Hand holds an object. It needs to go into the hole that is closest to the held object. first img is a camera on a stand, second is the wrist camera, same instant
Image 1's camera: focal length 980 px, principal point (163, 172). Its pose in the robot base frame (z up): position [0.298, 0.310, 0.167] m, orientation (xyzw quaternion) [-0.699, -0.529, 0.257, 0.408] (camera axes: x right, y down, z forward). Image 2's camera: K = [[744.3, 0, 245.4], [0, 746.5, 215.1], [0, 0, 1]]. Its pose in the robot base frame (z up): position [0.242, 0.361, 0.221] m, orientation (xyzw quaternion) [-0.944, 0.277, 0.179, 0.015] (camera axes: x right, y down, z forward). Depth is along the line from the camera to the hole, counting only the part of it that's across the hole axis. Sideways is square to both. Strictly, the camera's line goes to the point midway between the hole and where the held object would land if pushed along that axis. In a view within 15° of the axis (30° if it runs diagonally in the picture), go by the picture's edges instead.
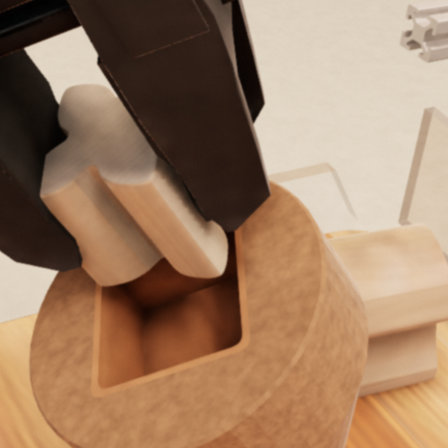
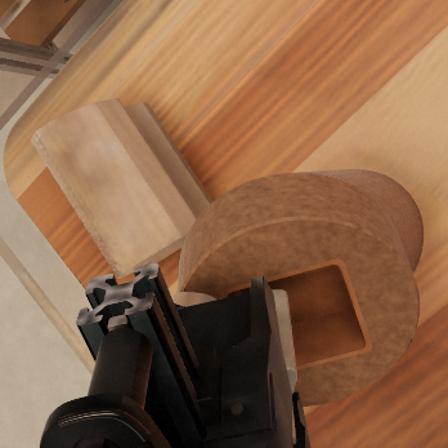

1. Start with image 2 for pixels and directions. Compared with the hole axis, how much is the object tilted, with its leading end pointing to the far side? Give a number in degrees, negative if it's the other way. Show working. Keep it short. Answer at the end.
Leading end at (232, 333)
10 mm back along its center line: (233, 365)
If it were straight, that would be at (233, 366)
The difference has a component of 0.6 px to the near side
At about 3.6 px/mm, that's 0.6 / 3.6 = 0.2 mm
Its back end leans asin(0.2 / 10) = 1° that way, so its leading end points to the far side
Answer: +1

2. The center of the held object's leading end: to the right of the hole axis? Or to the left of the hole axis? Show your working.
Leading end at (232, 333), hole at (298, 321)
Gap along the axis ≈ 1.7 mm
Pushed straight in, it lands at (232, 328)
Its miss has a component of 65.9 px left
Scale that way ≈ 4.55 px/mm
Offset = 65.9 / 4.55 = 14.5 mm
Answer: left

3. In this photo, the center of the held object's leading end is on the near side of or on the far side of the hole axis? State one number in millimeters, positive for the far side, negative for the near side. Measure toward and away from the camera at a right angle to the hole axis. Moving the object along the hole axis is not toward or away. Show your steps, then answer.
Image 2: leading end at (232, 333), hole at (298, 321)
Image 1: leading end at (176, 223), hole at (167, 301)
Let g be the gap along the axis, d the offset away from image 2's camera, and s the offset to the right in image 2
s ≈ -14.5 mm
In image 2 it looks 0.7 mm out along the axis: 0.65 g + 0.76 d + 0.05 s = 0.7
In image 1 it looks 9.8 mm across the axis (right is positive): -0.71 d - 0.71 s = 9.8
Solving: g = 1.4 mm, d = 0.7 mm
Answer: +0.7

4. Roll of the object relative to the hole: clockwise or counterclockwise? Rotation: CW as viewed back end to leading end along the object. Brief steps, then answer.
Across its leading end, its midline runs from (177, 336) to (288, 331)
Matched to the hole, that would run from (181, 348) to (285, 318)
So it's rolled about 17° clockwise
Answer: clockwise

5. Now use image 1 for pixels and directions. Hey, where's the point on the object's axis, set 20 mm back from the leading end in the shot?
(118, 148)

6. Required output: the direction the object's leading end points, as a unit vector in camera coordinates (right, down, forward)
[0.46, 0.62, 0.63]

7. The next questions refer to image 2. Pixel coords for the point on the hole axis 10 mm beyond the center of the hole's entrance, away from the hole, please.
(302, 352)

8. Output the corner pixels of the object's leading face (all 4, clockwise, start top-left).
(172, 291), (287, 285), (288, 373), (182, 378)

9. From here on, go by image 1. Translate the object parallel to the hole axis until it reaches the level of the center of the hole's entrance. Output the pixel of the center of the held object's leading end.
(180, 229)
